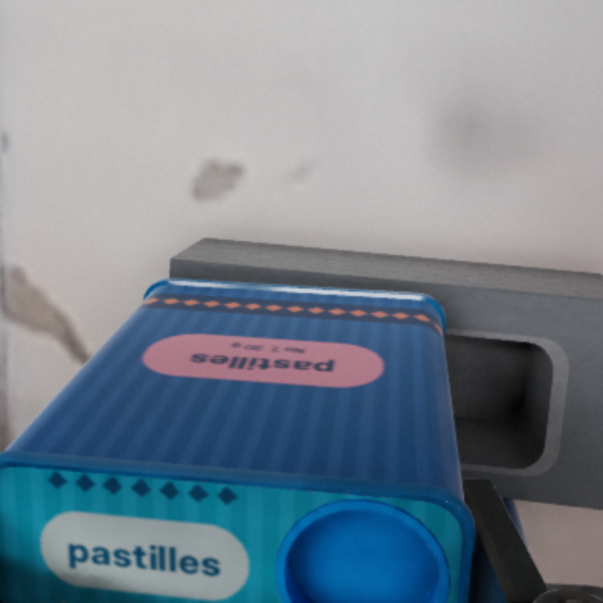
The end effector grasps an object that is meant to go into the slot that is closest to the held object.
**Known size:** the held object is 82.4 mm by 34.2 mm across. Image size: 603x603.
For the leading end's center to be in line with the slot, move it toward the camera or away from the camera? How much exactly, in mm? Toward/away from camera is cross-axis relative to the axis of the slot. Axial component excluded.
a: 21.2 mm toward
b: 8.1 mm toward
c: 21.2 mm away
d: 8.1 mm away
d
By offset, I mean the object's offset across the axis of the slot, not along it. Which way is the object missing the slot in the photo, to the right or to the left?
It's missing it to the left.
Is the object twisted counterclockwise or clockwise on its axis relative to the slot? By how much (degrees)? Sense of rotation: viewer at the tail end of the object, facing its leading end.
counterclockwise, 2°
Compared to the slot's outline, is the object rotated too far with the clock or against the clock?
against
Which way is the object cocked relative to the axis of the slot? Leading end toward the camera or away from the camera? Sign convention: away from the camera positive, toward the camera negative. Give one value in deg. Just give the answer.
-6
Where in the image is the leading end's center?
(291, 343)
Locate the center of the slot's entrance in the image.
(394, 392)
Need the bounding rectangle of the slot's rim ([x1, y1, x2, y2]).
[243, 317, 551, 469]
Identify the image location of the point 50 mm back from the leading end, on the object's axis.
(260, 435)
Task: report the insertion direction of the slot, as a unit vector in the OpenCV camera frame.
[0.10, -0.12, 0.99]
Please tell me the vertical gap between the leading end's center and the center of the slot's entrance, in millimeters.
3.6 mm
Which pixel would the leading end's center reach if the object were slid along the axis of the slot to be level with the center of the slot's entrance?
(293, 339)
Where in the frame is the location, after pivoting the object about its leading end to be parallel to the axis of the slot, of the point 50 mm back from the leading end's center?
(260, 410)
